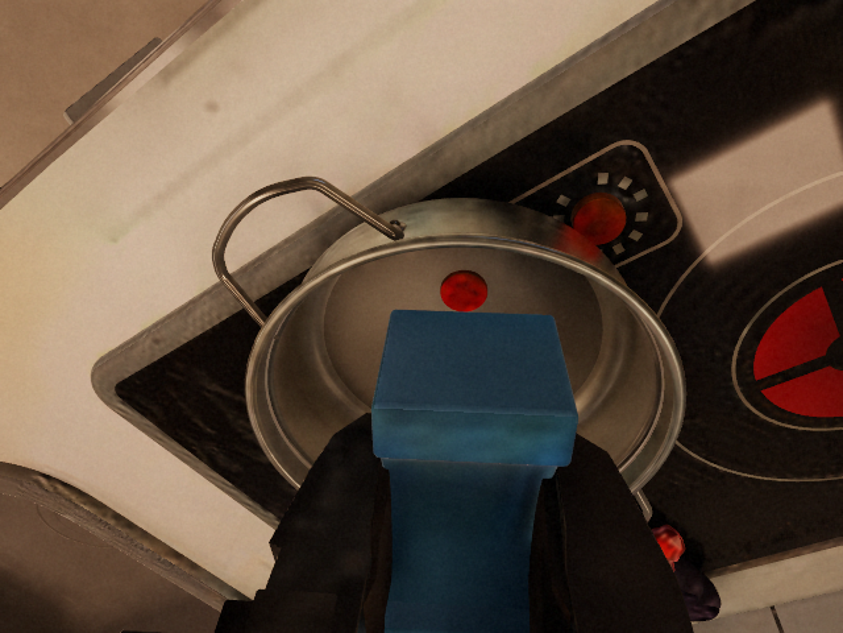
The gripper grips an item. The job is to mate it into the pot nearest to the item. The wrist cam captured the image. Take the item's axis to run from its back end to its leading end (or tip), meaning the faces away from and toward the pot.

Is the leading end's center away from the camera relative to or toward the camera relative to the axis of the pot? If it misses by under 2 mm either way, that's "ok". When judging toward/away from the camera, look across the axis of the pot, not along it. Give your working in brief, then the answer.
Leading end at [464, 440], pot at [460, 425]
Gap along the axis ≈ 13.2 mm
Pushed straight in, it lands at [465, 394]
Its miss has a component of 31.5 px toward the camera
Scale that way ≈ 3.11 px/mm
Offset = 31.5 / 3.11 = 10.1 mm
=> Toward

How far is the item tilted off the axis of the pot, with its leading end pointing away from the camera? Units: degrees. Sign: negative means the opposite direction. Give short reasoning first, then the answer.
If it were straight, the item would be seen about 49° from end-on
It's seen about 42° from end-on
Its back end leans 49 - 42 = 7° toward the camera, so its leading end points away from the camera
=> 7

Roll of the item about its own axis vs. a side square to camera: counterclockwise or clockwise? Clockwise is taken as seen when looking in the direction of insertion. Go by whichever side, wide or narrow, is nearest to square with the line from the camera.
Clockwise
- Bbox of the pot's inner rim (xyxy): [255, 249, 674, 543]
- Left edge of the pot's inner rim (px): [258, 420]
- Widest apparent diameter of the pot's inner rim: 419 px
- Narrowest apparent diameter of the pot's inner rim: 293 px
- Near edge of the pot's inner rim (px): [462, 247]
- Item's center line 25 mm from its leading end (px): [464, 541]
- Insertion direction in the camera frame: [0.06, -0.61, 0.79]
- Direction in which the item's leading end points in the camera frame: [0.06, -0.51, 0.86]
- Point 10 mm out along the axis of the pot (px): [459, 460]
